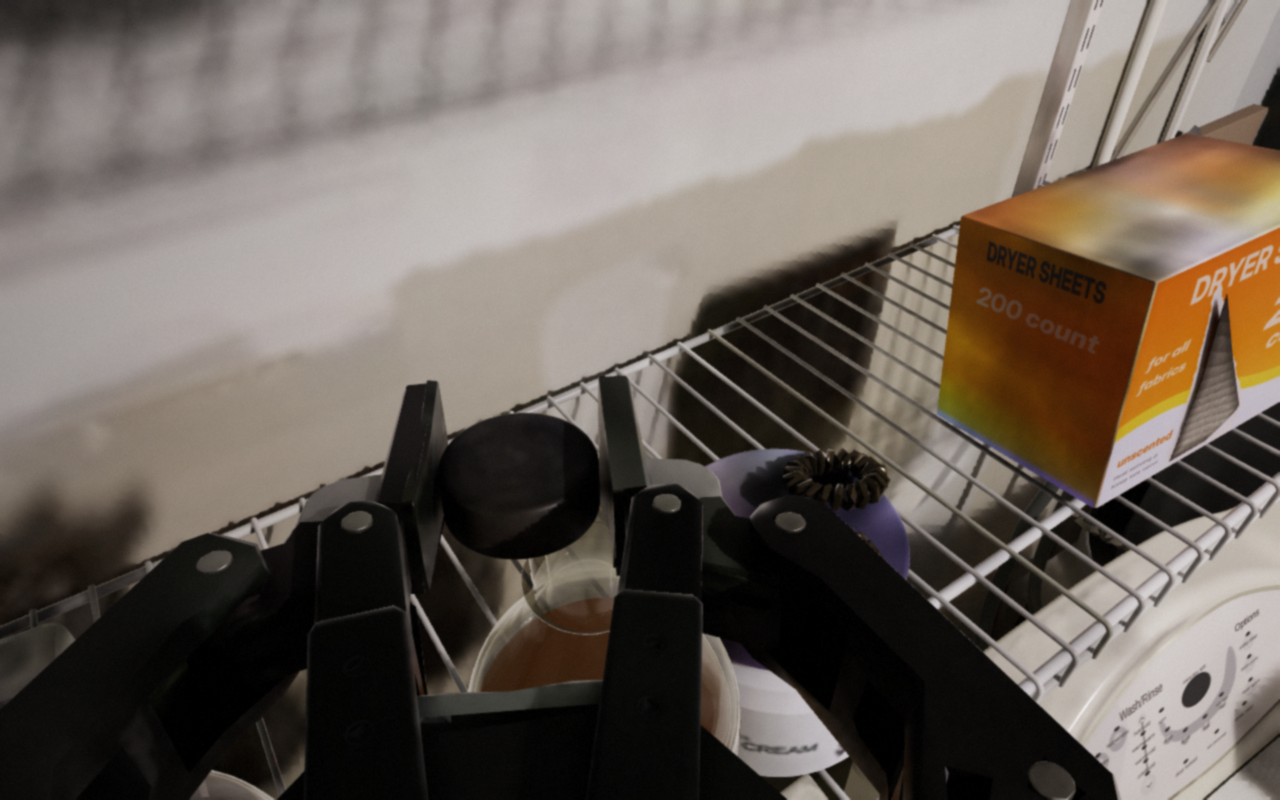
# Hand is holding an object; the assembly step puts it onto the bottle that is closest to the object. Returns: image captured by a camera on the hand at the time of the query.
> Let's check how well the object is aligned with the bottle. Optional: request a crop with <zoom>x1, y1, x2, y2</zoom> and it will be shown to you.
<zoom>250, 340, 700, 790</zoom>
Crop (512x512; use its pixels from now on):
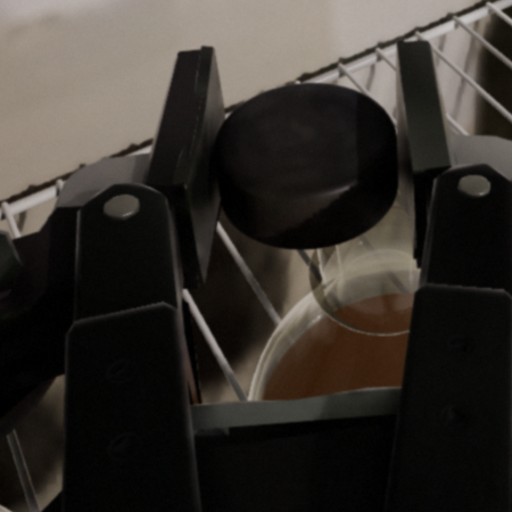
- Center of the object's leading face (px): (310, 185)
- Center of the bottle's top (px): (382, 222)
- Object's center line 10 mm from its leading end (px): (306, 140)
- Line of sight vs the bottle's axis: 41°
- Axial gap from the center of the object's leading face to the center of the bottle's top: 10 mm
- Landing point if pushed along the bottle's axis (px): (316, 224)
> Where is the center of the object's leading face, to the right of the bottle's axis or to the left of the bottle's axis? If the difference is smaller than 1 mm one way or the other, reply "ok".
Left
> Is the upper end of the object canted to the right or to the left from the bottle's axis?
Right
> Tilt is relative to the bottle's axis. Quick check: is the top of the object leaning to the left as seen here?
No.
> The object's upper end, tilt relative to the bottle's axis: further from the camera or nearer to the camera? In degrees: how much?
Further, 3°
